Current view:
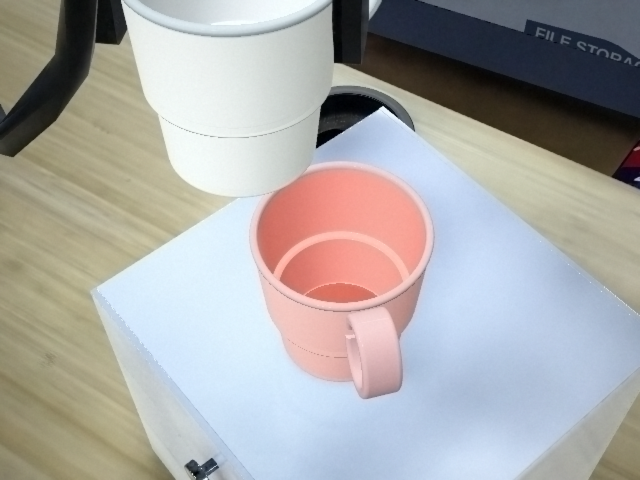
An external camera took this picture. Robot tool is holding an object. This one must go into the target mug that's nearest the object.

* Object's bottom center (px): [242, 149]
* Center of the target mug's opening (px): [341, 230]
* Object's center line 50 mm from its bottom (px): [234, 14]
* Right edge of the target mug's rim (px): [426, 225]
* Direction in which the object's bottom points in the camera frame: [-0.02, 0.68, 0.73]
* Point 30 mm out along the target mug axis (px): [342, 172]
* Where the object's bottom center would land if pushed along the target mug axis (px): [248, 203]

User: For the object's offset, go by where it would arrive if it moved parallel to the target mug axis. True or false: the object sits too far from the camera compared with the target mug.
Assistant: True

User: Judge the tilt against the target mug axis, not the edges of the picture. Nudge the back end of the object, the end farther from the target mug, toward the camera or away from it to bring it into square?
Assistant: Toward the camera

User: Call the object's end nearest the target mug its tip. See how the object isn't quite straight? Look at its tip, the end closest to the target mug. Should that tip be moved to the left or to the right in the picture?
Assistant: Right

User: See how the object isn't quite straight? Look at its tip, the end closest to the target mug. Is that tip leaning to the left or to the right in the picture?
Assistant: Left
